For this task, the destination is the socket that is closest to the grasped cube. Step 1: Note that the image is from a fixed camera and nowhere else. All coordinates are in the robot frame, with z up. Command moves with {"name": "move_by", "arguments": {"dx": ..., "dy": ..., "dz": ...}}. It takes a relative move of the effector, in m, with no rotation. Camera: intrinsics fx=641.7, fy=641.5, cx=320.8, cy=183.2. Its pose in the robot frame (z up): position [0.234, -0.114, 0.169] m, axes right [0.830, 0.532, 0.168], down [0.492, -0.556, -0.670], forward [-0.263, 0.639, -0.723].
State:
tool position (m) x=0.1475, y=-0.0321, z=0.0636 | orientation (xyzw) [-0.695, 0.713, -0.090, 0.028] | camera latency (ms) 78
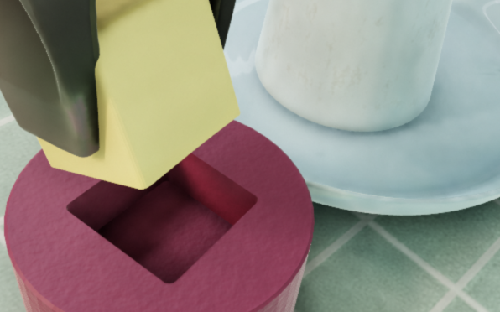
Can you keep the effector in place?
{"name": "move_by", "arguments": {"dx": 0.0000, "dy": 0.0000, "dz": 0.0000}}
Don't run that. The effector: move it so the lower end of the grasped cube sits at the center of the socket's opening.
{"name": "move_by", "arguments": {"dx": 0.0041, "dy": 0.0021, "dz": -0.0227}}
